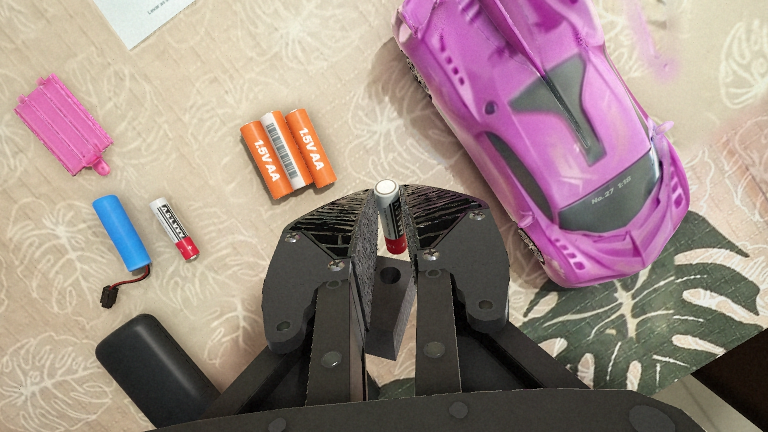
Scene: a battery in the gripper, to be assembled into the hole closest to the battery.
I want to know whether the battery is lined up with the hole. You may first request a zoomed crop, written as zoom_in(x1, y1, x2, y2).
zoom_in(300, 170, 460, 330)
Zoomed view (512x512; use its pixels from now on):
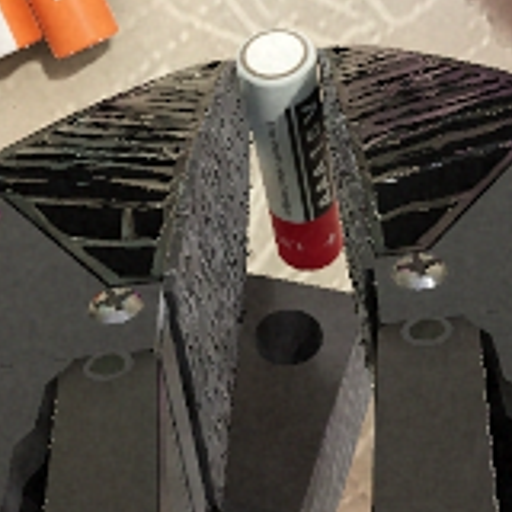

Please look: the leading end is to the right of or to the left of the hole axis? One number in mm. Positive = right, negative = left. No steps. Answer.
5.0

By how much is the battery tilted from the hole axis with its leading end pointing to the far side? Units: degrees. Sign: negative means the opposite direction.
5

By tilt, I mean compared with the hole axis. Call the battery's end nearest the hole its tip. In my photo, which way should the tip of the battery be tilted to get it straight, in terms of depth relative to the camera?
Toward the camera

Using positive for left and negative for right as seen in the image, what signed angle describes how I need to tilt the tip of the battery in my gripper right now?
4°

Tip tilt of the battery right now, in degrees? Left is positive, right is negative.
-4°

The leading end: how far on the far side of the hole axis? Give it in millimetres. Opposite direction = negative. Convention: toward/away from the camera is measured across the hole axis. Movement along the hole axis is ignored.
-3.2

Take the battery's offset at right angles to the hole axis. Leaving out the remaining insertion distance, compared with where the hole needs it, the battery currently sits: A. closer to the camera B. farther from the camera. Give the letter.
A
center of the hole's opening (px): (288, 336)
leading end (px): (311, 249)
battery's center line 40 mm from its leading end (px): (278, 75)
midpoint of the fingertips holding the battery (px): (282, 83)
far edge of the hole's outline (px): (286, 309)
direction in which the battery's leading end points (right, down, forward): [0.13, 0.63, 0.76]
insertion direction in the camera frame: [0.07, 0.71, 0.70]
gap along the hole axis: 25.8 mm
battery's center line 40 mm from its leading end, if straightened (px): (297, 53)
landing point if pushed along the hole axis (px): (318, 349)
